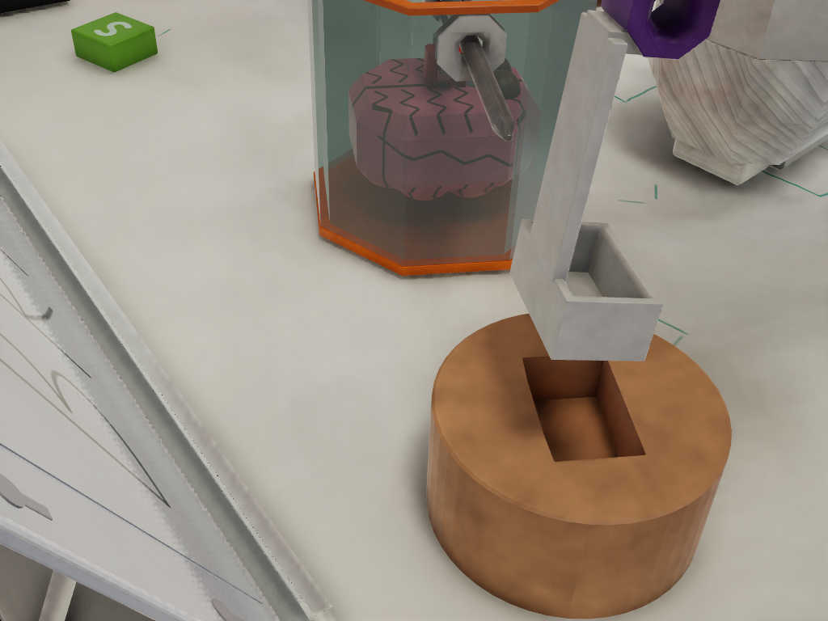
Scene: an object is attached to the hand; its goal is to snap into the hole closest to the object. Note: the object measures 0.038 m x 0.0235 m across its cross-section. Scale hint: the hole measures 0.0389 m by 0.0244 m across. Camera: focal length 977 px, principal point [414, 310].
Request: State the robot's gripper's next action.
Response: Swing the object's top 4.6 degrees left and 8.4 degrees closer to the camera, pivoting on its bottom. Twist it 2.1 degrees clockwise, as seen from its top. Move the object 5.7 mm right and 3.6 mm farther from the camera. Then guide it straight in.
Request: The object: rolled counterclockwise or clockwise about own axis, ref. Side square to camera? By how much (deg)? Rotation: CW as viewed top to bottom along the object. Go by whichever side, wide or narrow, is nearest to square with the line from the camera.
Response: 25.5 degrees counterclockwise
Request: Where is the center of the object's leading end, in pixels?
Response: [573, 315]
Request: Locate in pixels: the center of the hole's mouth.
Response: [580, 403]
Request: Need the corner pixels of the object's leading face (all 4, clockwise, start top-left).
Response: [509, 273], [592, 276], [644, 362], [550, 360]
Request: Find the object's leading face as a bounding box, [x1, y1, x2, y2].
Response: [509, 273, 644, 362]
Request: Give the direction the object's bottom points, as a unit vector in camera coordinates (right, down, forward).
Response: [-0.14, 0.84, 0.53]
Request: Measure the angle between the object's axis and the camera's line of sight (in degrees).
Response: 59.7
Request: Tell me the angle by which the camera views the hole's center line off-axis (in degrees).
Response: 46.2
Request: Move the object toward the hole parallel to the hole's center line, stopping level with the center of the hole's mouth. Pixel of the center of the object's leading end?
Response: [557, 409]
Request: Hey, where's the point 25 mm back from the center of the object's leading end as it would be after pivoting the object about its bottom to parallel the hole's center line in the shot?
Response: [587, 230]
